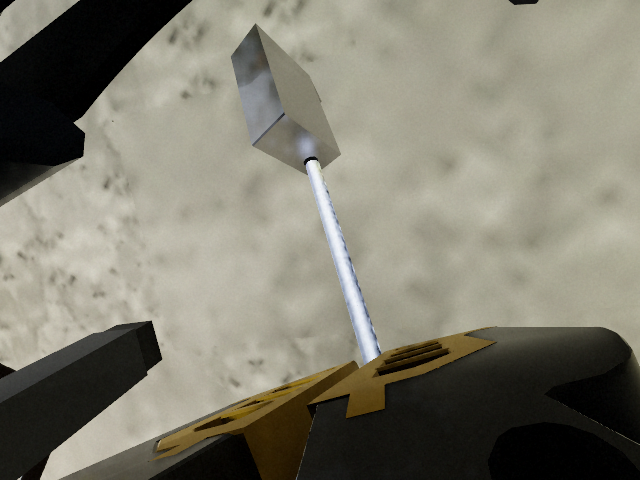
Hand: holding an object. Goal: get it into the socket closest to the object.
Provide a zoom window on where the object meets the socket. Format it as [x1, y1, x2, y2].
[280, 120, 390, 230]
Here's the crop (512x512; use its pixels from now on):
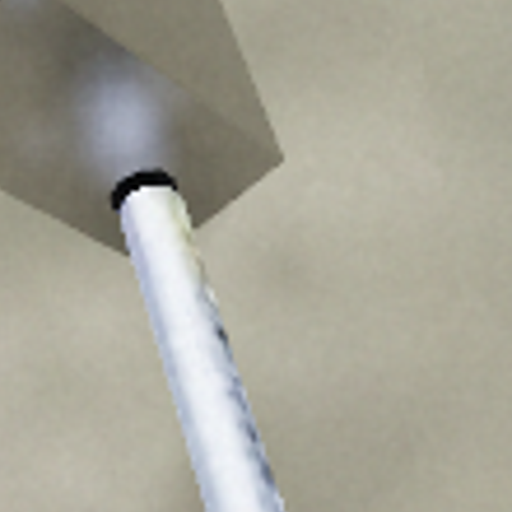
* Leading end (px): (149, 205)
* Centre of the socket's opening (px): (143, 194)
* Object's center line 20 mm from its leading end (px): (202, 372)
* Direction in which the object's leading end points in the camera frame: [-0.24, -0.86, 0.45]
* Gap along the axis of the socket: 5 mm
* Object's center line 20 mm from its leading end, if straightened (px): (208, 378)
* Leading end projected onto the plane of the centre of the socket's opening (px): (136, 167)

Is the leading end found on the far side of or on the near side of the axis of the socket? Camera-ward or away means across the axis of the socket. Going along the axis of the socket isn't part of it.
Near side

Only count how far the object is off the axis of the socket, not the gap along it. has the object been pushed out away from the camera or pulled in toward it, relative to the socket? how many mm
pulled in toward the camera, 4 mm

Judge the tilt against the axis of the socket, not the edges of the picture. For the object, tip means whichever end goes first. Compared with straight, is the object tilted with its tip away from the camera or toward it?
It's tilted with its tip away from the camera.

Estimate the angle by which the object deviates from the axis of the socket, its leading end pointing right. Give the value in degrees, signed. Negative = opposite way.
1
